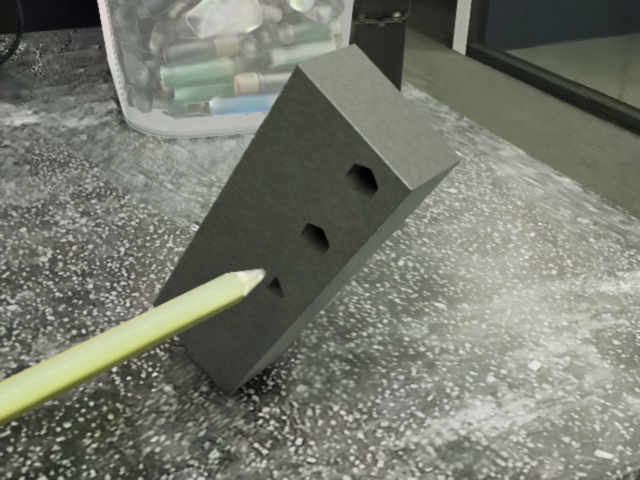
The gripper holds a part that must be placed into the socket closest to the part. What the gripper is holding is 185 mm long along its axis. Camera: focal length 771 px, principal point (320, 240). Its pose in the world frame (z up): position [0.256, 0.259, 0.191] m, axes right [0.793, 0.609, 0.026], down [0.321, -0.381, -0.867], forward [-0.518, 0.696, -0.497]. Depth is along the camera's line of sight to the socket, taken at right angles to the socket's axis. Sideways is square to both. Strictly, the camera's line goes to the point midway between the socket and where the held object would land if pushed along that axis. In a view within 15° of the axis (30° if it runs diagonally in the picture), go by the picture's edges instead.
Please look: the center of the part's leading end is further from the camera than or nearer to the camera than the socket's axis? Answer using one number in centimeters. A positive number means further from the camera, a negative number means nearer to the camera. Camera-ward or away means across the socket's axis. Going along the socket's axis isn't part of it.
0.21
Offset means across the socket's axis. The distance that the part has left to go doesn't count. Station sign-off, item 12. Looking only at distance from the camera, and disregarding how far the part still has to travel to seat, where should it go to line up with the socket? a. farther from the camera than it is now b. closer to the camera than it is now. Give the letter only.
b
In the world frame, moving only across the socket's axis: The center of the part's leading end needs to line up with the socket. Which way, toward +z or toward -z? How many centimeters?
+z, 0.17 cm
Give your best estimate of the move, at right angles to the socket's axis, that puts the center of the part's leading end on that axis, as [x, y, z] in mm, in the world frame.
[1.3, 0.0, 1.7]
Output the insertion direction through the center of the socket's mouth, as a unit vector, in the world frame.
[0.01, 1.00, 0.00]
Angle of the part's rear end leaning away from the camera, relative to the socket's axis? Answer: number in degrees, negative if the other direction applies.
1
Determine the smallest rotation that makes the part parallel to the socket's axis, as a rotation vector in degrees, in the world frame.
[2, 0, 3]
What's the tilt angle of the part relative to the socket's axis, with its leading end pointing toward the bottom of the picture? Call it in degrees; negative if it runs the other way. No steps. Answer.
4
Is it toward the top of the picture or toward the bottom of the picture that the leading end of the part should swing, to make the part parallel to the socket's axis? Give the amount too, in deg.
up, 4°
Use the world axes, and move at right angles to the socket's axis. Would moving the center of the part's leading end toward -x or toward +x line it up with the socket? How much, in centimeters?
+x, 0.13 cm
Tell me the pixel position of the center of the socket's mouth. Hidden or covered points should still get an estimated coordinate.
(315, 239)
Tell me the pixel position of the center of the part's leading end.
(264, 272)
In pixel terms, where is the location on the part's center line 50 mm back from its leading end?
(107, 350)
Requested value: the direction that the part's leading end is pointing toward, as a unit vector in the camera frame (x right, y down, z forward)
[0.66, -0.32, 0.68]
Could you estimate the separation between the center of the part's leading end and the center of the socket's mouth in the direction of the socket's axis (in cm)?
2.04 cm
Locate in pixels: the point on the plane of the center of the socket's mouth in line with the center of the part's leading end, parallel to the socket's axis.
(311, 243)
